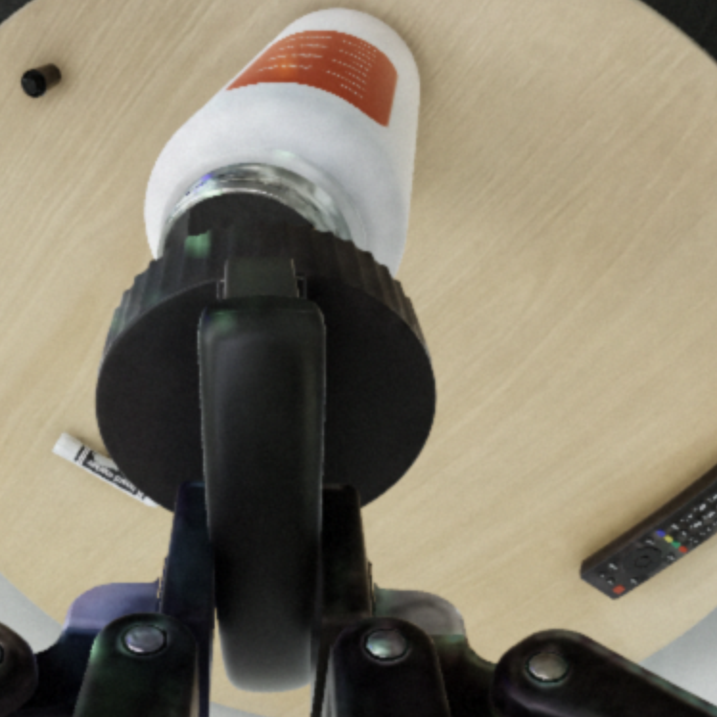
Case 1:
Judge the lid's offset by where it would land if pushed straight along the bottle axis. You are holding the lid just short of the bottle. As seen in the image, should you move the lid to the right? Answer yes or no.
No
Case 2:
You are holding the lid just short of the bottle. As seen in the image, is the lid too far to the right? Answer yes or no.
Yes
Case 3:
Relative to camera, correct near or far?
Far
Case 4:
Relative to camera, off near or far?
Near
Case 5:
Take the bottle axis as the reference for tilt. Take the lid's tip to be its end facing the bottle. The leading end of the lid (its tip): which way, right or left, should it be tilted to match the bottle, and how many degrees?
Right, 12.6°
